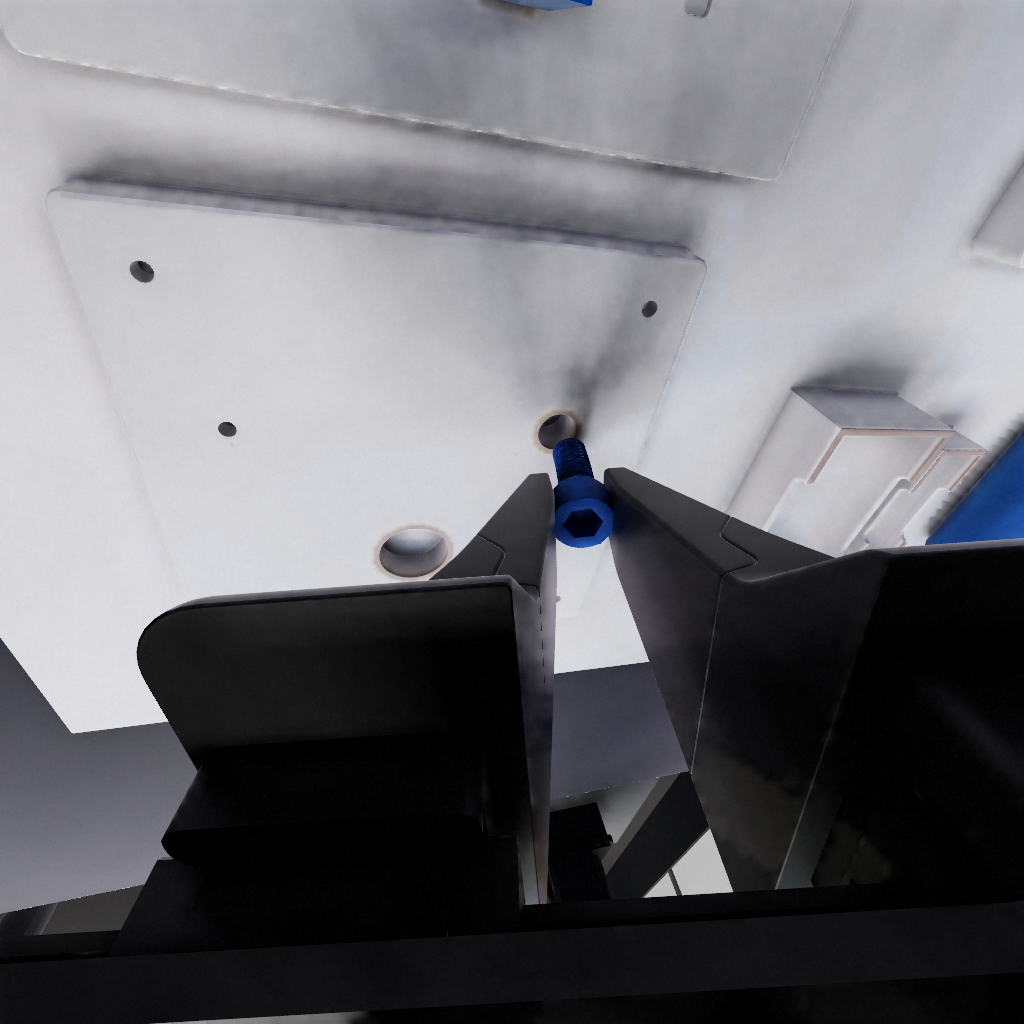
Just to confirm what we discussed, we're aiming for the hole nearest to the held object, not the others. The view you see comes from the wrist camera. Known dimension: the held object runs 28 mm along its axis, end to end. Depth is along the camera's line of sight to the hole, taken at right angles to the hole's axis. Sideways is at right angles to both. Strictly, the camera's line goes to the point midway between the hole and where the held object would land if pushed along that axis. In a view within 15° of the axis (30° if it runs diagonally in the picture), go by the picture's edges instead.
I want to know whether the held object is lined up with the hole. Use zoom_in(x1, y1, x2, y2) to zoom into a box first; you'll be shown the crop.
zoom_in(470, 390, 650, 570)
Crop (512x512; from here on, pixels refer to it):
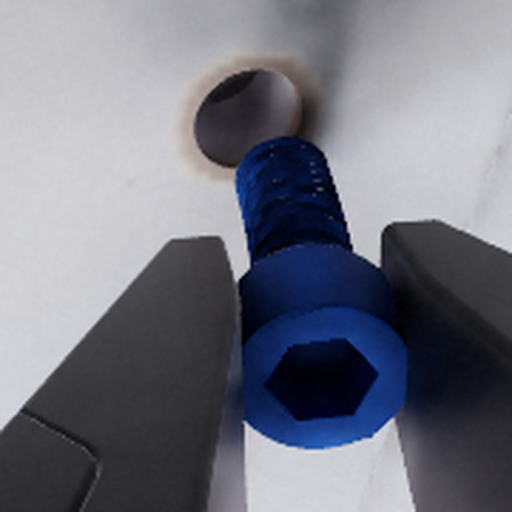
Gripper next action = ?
Tilt the held object's back end 8° right and 11° farther from the camera, pivoting on its leading end. Move the held object 0.51 cm closer to the camera. Then slide it straight in.
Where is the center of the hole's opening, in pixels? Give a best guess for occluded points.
(247,121)
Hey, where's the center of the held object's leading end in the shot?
(282,175)
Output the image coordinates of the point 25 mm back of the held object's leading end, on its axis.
(317,353)
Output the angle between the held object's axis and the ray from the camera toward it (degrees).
30°
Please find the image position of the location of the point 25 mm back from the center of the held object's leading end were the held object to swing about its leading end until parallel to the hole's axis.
(390,376)
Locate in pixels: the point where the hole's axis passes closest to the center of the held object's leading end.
(255,135)
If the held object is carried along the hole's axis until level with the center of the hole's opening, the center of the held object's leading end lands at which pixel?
(274,161)
